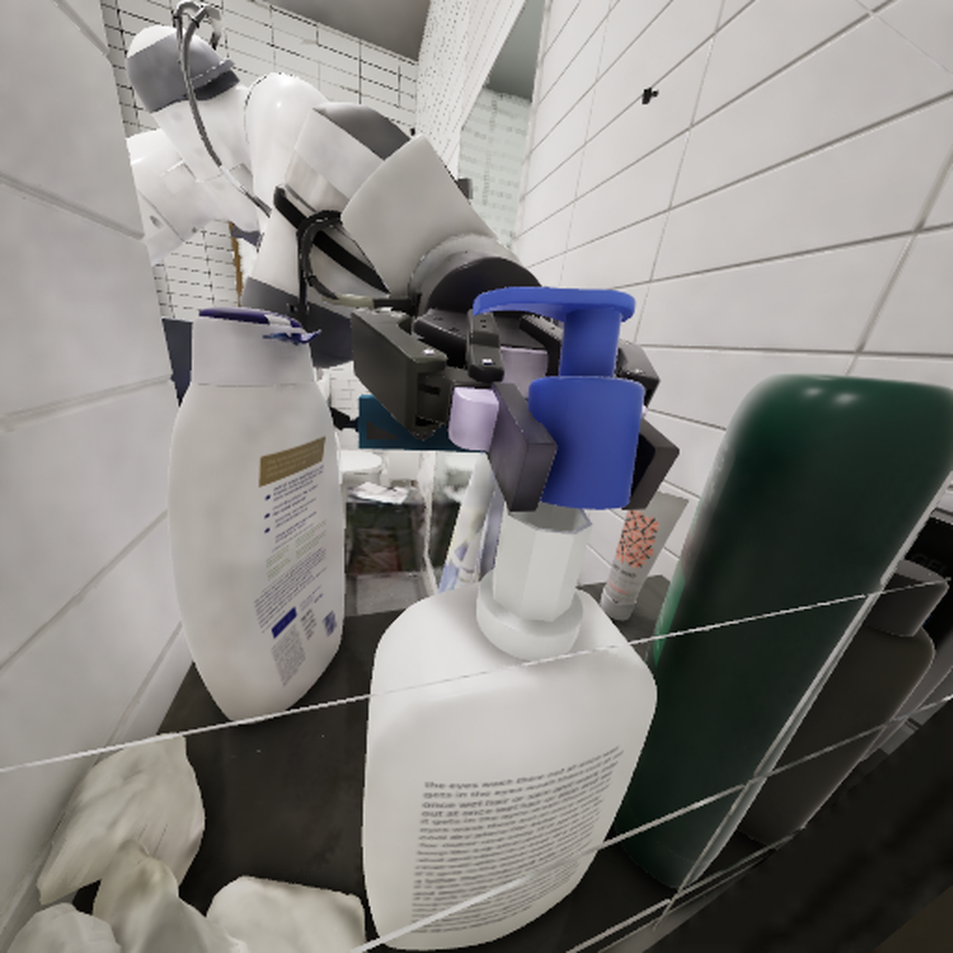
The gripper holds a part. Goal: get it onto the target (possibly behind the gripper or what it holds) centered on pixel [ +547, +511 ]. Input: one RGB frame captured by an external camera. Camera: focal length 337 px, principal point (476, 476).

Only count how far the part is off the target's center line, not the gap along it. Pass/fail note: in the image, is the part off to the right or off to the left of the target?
Off to the right
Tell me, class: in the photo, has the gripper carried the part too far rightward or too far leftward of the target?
It has carried it too far rightward.
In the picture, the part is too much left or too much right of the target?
Too much right
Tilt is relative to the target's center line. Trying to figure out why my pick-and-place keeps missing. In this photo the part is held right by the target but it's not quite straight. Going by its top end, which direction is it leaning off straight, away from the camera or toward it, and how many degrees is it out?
Away from the camera, 7.9°
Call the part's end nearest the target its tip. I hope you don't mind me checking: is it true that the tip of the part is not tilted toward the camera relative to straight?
No
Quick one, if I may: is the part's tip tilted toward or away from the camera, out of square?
Toward
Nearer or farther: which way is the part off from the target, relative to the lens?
Farther
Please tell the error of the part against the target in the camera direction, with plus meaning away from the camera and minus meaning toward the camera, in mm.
+4.9 mm
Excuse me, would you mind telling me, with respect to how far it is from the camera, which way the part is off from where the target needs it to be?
Too far from the camera
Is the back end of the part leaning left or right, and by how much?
Left, 6.0°
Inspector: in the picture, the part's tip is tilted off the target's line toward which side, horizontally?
Right
